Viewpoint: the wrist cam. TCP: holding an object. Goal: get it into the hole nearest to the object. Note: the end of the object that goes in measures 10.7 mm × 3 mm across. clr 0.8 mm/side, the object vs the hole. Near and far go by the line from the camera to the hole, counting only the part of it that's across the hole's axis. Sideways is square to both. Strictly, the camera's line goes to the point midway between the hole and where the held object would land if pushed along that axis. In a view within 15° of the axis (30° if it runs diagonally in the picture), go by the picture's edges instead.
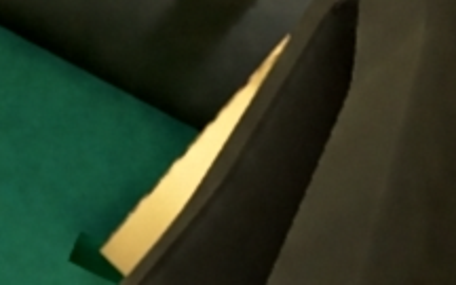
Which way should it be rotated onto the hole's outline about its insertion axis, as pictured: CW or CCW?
CCW

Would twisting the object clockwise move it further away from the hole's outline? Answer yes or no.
Yes

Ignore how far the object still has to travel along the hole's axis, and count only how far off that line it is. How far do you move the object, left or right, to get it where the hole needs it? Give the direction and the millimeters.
2.7 mm left
